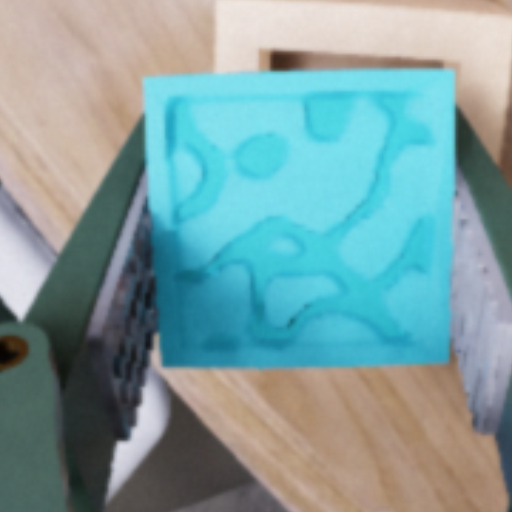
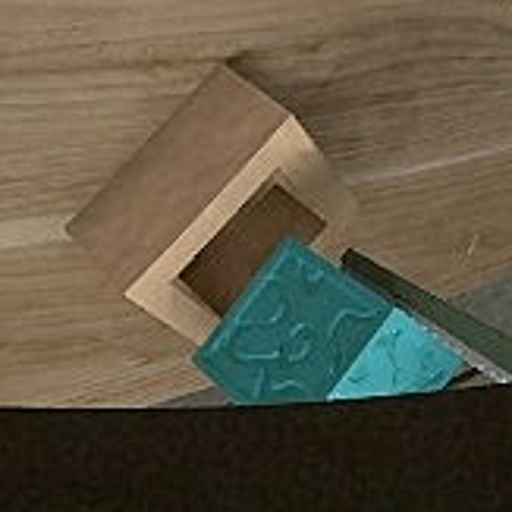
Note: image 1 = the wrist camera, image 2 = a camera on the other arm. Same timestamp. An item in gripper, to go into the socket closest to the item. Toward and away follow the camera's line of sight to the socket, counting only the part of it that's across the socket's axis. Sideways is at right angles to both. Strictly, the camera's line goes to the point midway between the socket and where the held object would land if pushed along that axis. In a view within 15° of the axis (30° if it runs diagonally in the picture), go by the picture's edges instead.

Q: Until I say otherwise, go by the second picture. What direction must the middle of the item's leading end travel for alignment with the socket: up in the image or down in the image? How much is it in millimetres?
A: 12.2 mm up
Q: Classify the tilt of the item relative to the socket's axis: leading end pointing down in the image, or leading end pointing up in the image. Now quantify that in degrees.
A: 3° down
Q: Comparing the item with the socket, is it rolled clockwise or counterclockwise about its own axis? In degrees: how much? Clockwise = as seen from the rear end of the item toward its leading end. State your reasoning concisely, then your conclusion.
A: Across its leading end, its midline runs from (234, 383) to (326, 264)
Matched to the socket, that would run from (231, 382) to (329, 266)
So it's rolled about 4° counterclockwise
Answer: 4° counterclockwise
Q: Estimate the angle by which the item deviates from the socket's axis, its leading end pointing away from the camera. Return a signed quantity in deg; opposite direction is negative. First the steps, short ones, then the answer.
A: If it were straight, the item would be seen about 63° from end-on
It's seen about 51° from end-on
Its rear end leans 63 - 51 = 12° closer to the camera, so its leading end points farther from the camera
Answer: 12
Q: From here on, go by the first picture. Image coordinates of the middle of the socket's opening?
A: (353, 150)
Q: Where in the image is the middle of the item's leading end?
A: (301, 178)
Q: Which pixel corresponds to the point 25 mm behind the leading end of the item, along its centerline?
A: (302, 198)
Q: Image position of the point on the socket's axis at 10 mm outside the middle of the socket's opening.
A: (353, 163)
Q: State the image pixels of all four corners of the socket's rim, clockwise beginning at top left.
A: (258, 48), (460, 61), (438, 245), (253, 232)
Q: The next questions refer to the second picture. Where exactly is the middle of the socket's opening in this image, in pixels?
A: (254, 252)
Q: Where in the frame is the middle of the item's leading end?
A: (281, 324)
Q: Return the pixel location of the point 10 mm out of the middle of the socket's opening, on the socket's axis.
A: (273, 268)
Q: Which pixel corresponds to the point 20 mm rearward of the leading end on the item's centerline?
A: (318, 354)
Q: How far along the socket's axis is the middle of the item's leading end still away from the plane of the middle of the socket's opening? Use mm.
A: 28.0 mm
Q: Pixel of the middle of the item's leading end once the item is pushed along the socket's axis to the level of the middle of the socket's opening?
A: (228, 276)
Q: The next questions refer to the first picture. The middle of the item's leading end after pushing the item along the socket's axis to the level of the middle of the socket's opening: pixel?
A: (308, 142)
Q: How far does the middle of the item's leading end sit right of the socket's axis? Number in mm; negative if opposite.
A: -12.2
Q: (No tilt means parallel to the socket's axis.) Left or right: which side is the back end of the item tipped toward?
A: Right
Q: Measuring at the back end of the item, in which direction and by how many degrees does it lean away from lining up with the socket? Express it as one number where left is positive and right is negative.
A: -3°
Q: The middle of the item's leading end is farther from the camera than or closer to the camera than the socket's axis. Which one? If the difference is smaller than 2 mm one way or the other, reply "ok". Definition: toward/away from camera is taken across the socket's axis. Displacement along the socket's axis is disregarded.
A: ok
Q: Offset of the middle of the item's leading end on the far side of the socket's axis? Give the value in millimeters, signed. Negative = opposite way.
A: -1.3
